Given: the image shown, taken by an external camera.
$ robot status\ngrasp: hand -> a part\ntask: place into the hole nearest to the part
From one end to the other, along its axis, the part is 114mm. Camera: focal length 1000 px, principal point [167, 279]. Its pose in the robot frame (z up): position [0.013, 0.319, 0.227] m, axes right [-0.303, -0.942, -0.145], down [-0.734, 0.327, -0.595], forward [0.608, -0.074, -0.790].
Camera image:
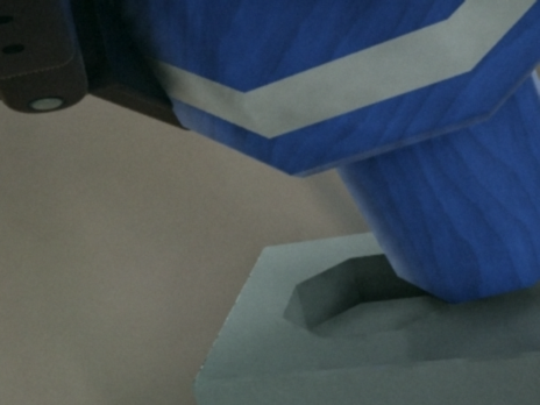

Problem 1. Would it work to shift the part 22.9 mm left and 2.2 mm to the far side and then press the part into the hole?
No. Tilt the part's tail end 11° right and 23° to the far side, pivoting on its leading end. Then make that move, and slide it straight in.
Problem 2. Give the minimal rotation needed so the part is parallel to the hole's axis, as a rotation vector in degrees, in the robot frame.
[16, 17, -9]
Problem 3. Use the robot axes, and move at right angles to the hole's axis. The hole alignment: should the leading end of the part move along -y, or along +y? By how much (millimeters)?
20.7 mm +y
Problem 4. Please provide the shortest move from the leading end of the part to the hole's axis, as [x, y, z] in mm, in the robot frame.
[8.5, 20.7, -5.0]
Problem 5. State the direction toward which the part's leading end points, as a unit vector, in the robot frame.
[-0.21, -0.32, -0.93]
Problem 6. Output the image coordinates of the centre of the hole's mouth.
[372, 290]
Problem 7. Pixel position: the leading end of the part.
[484, 226]
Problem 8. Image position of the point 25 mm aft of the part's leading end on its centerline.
[441, 134]
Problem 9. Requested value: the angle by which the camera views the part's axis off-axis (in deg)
44
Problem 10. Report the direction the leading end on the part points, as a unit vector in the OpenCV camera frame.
[0.49, 0.60, 0.63]
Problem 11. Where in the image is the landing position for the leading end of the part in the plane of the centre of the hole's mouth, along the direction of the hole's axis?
[492, 273]
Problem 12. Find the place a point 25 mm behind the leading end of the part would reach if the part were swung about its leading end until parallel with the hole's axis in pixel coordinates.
[461, 99]
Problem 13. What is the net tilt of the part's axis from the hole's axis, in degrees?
26
